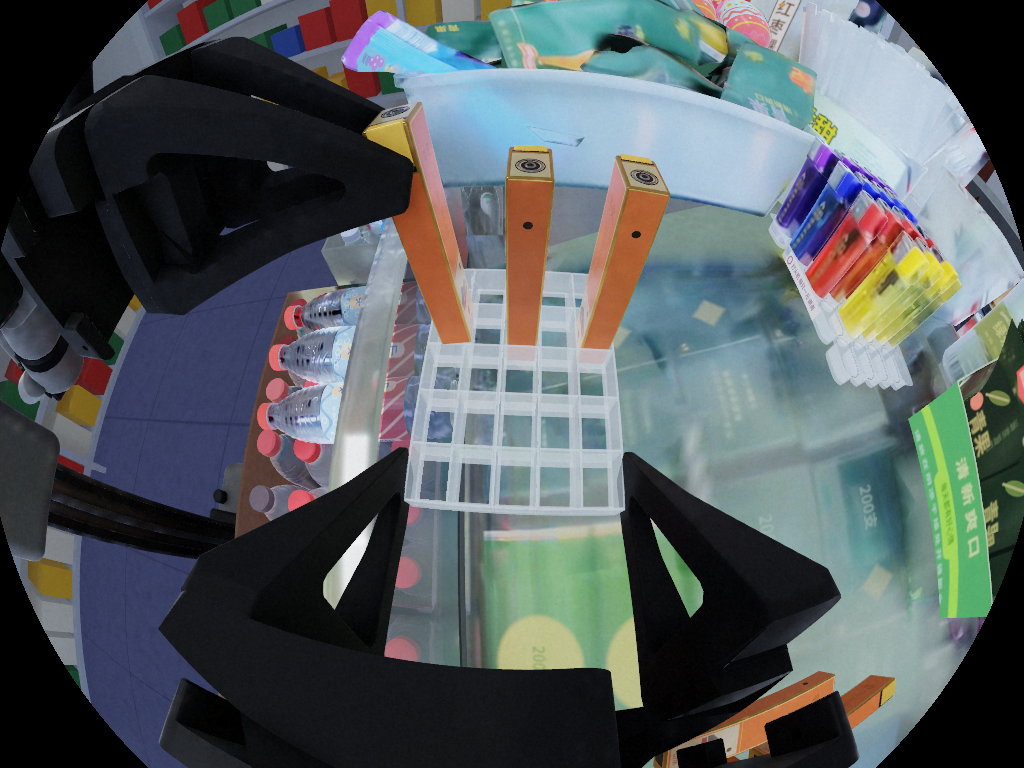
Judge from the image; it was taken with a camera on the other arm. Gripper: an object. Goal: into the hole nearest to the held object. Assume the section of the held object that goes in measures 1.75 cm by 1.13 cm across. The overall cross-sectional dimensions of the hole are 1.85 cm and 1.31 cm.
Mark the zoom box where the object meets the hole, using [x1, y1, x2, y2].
[350, 160, 600, 410]
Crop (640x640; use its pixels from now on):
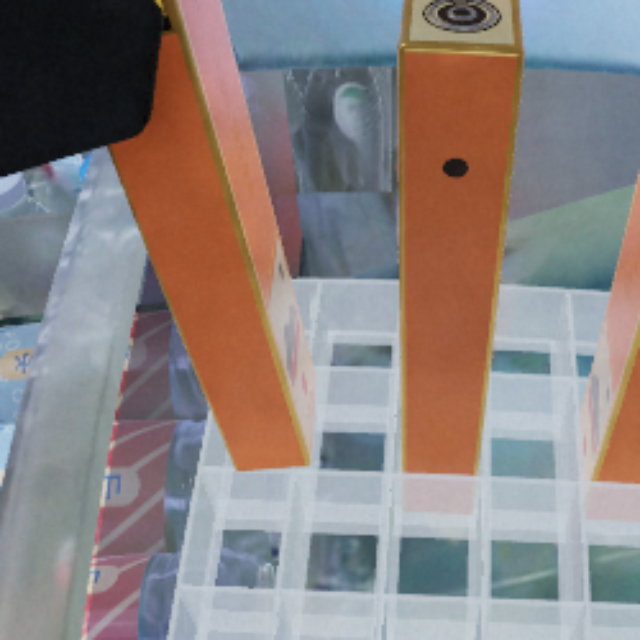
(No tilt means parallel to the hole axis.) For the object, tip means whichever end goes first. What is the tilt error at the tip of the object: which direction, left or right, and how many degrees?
Right, 4°
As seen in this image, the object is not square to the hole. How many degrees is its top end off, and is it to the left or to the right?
4 degrees, to the left
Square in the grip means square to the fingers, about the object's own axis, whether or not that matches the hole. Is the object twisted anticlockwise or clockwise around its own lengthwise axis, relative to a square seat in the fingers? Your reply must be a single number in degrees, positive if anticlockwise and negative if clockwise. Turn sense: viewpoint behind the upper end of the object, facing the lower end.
-1
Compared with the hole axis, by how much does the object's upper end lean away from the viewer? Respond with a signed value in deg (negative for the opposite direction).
5
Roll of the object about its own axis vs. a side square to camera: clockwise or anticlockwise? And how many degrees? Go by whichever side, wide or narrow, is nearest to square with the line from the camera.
Clockwise, 18°
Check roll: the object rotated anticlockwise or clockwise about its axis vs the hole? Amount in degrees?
Anticlockwise, 4°
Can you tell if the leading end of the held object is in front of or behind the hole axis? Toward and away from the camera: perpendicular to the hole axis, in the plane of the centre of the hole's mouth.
In front
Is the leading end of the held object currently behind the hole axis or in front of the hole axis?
In front
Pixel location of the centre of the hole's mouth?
[254, 415]
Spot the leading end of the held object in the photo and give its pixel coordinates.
[277, 424]
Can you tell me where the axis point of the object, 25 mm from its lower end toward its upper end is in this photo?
[237, 301]
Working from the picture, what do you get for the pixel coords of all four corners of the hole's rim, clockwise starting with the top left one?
[222, 367], [304, 369], [290, 468], [203, 465]
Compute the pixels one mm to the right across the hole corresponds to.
6.6
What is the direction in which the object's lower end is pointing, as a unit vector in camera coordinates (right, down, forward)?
[0.09, 0.50, 0.86]
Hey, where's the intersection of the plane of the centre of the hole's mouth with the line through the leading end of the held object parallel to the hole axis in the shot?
[278, 429]
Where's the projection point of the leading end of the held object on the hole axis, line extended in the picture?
[253, 409]
